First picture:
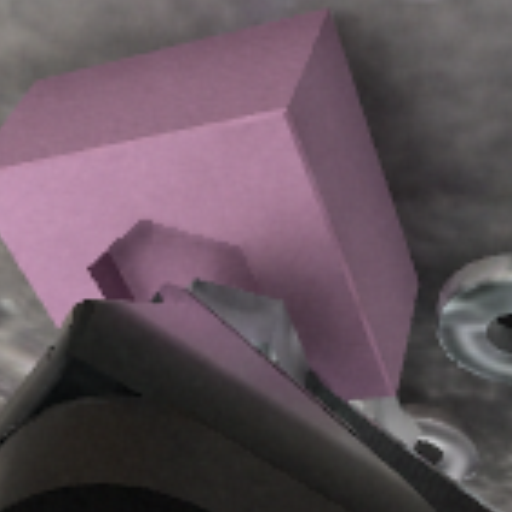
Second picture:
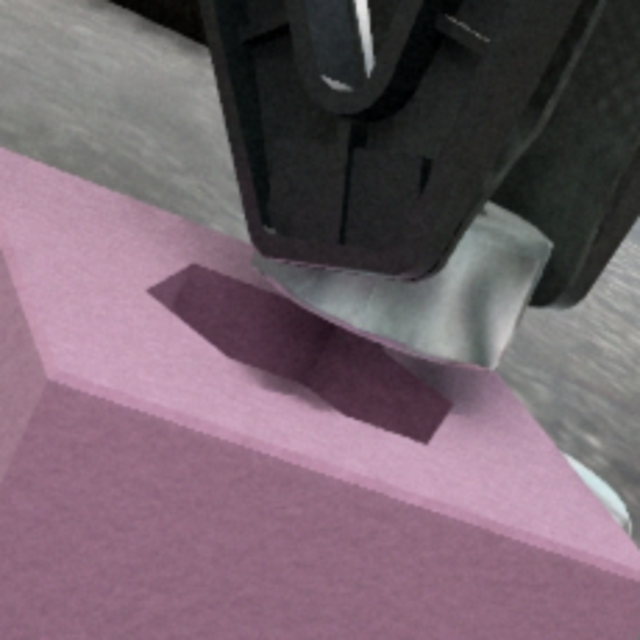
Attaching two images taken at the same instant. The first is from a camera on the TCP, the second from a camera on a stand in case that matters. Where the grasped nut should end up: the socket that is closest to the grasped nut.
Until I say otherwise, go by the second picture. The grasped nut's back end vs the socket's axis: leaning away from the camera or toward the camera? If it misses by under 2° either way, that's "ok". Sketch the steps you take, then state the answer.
If it were straight, the grasped nut would be seen about 76° from end-on
It's seen about 79° from end-on
Its back end leans 79 - 76 = 3° away from the camera, so its leading end points toward the camera
Answer: Away
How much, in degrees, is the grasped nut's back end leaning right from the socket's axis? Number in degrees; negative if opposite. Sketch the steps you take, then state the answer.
Leading end at [379, 317]
10 mm back along its center line: [430, 190]
If it were straight, that would be at [440, 196]
The difference has a component of 11.4 px left
At about 13.86 px/mm, that's 11.4 / 13.86 = 0.8 mm
Its back end leans asin(0.8 / 10) = 5° that way, so its leading end points right
Answer: -5
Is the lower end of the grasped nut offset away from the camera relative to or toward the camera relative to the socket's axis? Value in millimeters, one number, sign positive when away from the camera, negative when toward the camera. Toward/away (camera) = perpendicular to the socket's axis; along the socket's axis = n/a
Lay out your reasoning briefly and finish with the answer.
The second picture: leading end at [379, 317], socket at [305, 349]
The first picture: leading end at [228, 341], socket at [179, 295]
Let g be the gap along the axis, d the offset away from the second picture's camera, and s the offset to the right in the second picture
s ≈ 3.7 mm
In the second picture it looks 4.6 mm out along the axis: 0.96 g + 0.26 d = 4.6
In the first picture it looks 8.2 mm across the axis (right is positive): 0.96 d + 0.28 s = 8.2
Solving: g = 2.8 mm, d = 7.5 mm
Answer: 7.5
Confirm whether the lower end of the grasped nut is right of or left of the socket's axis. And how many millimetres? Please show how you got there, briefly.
Leading end at [379, 317], socket at [305, 349]
Gap along the axis ≈ 2.7 mm
Pushed straight in, it lands at [362, 349]
Its miss has a component of 51.1 px right
Scale that way ≈ 13.85 px/mm
Offset = 51.1 / 13.85 = 3.7 mm
Answer: Right, 3.7 mm
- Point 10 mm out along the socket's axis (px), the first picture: [155, 348]
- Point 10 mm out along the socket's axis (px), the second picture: [367, 224]
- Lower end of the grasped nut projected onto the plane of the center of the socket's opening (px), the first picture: [233, 327]
